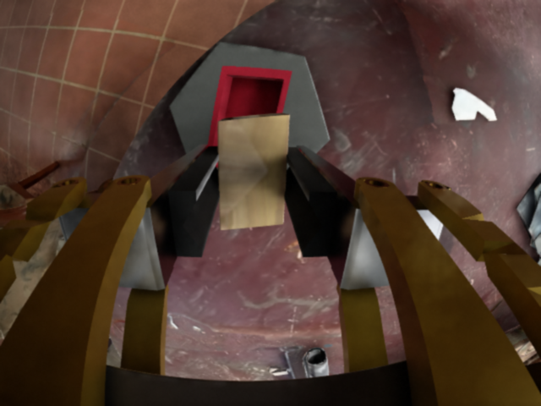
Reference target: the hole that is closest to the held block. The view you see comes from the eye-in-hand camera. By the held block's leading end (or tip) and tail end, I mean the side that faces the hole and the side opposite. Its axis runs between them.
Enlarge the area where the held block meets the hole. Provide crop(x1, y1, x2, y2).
crop(110, 0, 400, 290)
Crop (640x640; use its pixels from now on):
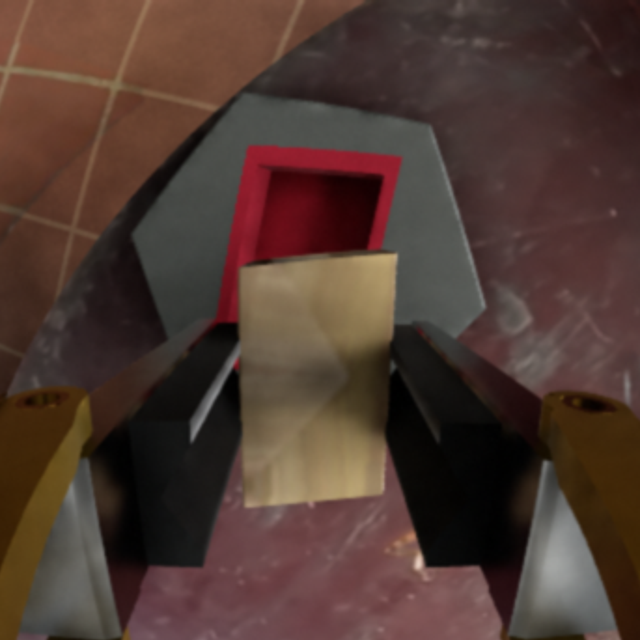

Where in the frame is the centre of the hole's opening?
[299, 263]

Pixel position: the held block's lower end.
[314, 356]

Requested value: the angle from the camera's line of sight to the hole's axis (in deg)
12

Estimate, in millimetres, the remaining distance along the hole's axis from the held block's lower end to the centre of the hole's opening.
Can't tell exactly when looking along the axis: roughly 15 to 32 mm. A look from the side would settle it.

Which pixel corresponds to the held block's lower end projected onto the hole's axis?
[277, 269]

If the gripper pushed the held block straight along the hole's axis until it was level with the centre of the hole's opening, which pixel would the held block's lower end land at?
[330, 337]

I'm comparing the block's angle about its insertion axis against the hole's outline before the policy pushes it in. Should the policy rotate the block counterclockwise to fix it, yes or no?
No.

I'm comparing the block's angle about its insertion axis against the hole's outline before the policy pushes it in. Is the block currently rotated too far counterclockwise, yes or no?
Yes.

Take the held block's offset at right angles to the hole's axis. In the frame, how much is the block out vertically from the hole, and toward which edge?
21 mm, toward the bottom edge

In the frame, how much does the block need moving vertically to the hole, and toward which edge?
21 mm, toward the top edge

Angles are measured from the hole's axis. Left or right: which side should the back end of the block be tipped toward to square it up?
Left

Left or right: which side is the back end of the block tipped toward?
Right

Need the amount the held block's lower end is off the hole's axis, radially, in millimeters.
23
